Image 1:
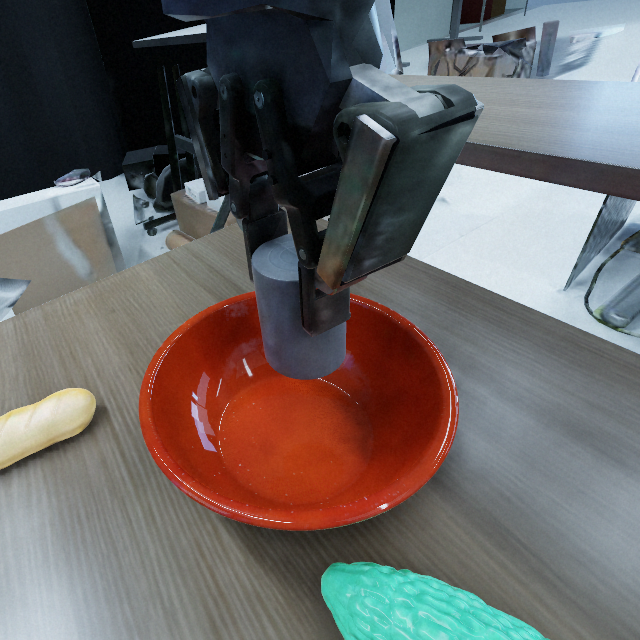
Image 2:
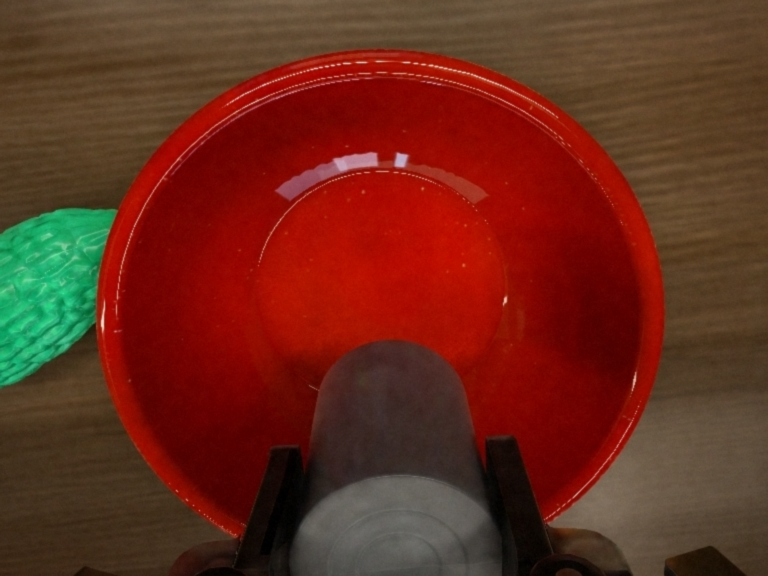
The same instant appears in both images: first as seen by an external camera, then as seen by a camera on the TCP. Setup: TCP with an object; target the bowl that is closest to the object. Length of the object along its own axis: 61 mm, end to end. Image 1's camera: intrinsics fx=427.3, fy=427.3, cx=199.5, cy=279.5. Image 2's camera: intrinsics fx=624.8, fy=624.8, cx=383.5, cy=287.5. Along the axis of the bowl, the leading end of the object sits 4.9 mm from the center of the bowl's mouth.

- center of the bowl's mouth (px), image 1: [284, 371]
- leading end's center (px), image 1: [304, 350]
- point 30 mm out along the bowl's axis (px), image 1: [279, 328]
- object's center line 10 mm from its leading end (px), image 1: [303, 336]
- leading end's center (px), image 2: [392, 407]
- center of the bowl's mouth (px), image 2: [381, 353]
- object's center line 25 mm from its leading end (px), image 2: [394, 460]
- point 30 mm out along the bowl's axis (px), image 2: [381, 407]
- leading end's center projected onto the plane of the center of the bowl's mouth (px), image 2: [392, 398]
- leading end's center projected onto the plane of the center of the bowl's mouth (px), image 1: [305, 357]
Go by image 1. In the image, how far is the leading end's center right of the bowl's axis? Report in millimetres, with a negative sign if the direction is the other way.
11.6
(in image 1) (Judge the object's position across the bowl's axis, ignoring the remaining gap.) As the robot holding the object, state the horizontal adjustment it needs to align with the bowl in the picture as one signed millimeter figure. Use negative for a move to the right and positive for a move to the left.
+11.6 mm
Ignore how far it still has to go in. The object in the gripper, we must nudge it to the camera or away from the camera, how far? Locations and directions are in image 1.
To the camera, 9.4 mm.
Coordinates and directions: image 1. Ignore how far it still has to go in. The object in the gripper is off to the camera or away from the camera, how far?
Away from the camera, 9.4 mm.
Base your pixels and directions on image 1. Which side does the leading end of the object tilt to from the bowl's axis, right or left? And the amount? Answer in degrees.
1° left
